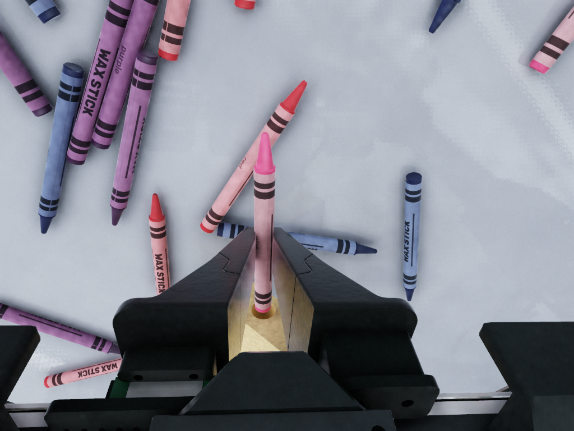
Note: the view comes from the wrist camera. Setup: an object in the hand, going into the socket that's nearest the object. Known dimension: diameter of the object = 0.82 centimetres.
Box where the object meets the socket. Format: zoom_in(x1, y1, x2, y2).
zoom_in(190, 230, 300, 340)
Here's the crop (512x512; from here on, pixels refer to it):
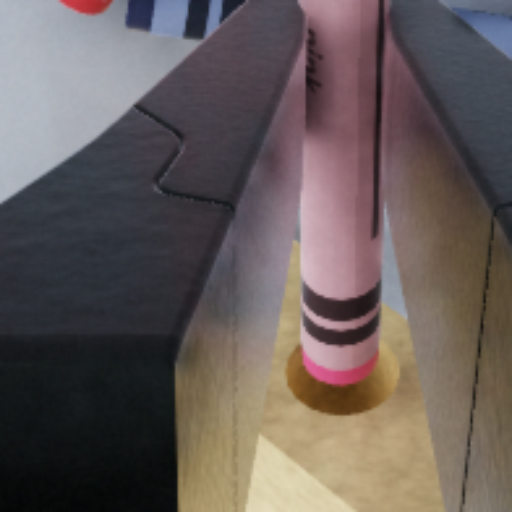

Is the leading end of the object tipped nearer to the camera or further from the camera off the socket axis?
Further

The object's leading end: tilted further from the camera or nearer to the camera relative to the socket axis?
Further

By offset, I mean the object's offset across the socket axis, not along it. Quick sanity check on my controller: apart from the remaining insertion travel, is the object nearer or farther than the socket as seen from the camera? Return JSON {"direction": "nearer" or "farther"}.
{"direction": "nearer"}

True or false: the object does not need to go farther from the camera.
False

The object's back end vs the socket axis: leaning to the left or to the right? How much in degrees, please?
0°

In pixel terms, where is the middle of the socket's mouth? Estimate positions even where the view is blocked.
[342, 371]

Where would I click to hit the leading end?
[340, 357]

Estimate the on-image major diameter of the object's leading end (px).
76

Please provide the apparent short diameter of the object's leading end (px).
60

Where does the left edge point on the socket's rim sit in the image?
[285, 370]

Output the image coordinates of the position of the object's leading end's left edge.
[302, 357]

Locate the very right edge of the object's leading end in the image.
[378, 358]

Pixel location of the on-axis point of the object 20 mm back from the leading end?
[342, 226]

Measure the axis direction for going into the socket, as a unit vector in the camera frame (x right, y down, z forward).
[-0.05, 0.83, 0.55]

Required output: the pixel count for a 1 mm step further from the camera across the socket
6.9

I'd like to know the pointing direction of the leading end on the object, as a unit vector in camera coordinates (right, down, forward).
[-0.05, 0.80, 0.60]

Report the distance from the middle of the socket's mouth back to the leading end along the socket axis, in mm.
7

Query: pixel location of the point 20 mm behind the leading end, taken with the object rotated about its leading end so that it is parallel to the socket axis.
[343, 218]

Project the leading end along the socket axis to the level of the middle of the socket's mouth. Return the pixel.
[339, 403]
